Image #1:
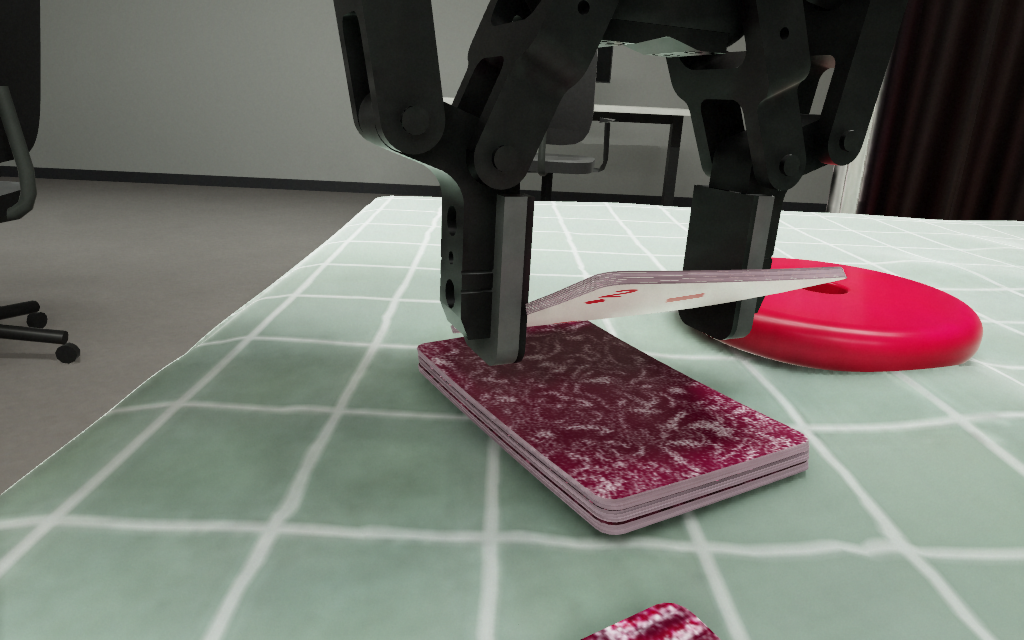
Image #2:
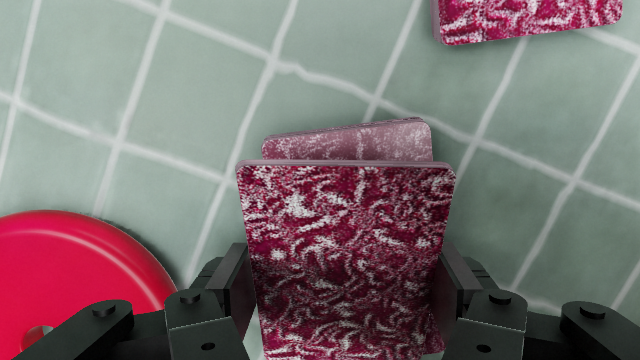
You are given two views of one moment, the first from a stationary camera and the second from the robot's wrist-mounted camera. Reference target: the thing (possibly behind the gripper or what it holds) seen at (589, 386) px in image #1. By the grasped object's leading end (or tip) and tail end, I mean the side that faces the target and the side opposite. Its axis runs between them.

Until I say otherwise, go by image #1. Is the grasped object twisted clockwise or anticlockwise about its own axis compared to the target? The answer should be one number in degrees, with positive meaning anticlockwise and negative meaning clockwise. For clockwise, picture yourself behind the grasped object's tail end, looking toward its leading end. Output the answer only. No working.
-6

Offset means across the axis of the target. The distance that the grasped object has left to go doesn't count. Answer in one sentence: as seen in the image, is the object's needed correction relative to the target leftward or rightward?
Its needed correction is leftward.

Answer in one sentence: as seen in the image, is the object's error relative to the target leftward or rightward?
Its error is rightward.

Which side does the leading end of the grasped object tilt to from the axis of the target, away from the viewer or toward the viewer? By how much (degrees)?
21 degrees toward

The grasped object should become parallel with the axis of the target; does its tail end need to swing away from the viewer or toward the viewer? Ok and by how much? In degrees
21 degrees toward

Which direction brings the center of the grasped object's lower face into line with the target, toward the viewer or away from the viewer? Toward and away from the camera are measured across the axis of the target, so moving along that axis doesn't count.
Toward

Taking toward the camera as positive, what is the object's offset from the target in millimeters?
-3 mm

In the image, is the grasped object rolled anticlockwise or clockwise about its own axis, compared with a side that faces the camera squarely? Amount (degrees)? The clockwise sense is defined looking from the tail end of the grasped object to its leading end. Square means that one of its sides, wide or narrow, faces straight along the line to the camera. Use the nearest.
32 degrees anticlockwise

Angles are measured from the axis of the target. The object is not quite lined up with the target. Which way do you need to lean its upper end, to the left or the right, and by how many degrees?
To the right, 12°

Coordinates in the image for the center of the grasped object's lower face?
[617, 313]

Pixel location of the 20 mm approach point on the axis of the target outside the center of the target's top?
[596, 310]

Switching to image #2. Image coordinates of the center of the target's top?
[357, 251]

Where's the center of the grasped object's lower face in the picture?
[342, 272]

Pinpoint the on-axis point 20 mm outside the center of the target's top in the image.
[361, 273]

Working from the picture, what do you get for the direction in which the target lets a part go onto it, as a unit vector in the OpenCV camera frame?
[0.02, -0.21, 0.98]

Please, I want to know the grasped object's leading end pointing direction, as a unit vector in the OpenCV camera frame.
[0.04, -0.59, 0.81]

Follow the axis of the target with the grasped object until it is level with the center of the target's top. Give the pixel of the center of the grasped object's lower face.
[340, 251]

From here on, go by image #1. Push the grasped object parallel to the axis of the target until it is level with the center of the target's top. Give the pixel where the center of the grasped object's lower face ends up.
[610, 383]

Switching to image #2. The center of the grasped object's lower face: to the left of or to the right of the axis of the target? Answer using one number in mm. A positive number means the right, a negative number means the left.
-6

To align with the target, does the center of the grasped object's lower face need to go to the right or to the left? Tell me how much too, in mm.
6 mm right
